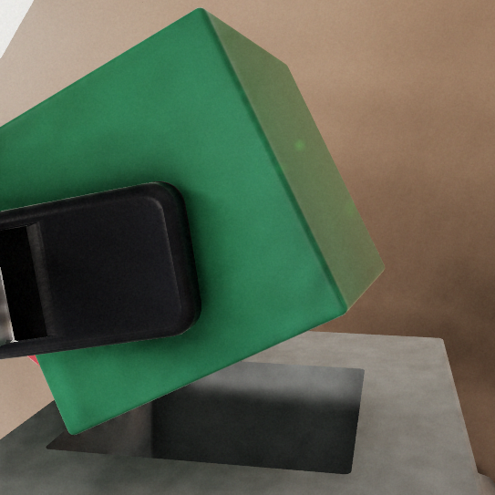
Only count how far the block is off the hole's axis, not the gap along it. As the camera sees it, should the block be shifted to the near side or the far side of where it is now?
the far side

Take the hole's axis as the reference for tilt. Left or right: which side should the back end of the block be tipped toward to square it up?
Right

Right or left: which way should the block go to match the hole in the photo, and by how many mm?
Left, 3.9 mm

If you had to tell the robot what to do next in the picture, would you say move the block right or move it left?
I'd say move it left.

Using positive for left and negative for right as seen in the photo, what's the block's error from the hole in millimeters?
-3.9 mm

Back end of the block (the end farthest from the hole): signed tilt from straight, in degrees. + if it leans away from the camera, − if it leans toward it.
12°

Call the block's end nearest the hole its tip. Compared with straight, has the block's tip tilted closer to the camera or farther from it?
Closer to the camera.
